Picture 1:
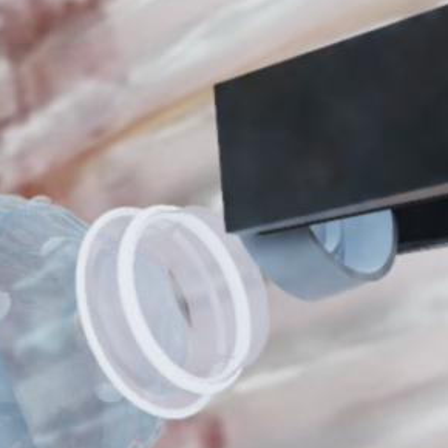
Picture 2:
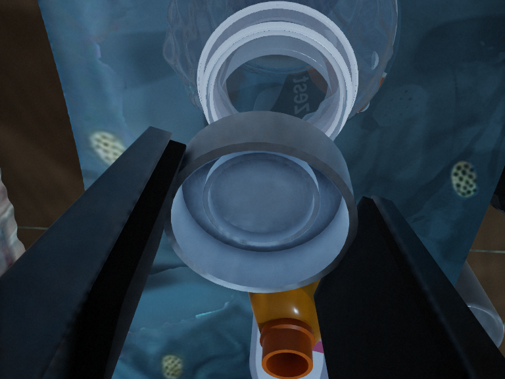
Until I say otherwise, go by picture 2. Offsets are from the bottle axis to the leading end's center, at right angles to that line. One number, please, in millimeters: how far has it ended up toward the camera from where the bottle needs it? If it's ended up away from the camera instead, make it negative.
-8.1 mm
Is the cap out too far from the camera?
Yes
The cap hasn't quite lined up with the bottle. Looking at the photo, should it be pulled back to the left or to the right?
It should be pulled back to the right.
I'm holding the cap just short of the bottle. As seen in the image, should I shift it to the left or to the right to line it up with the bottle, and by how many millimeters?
To the right, 1.6 mm
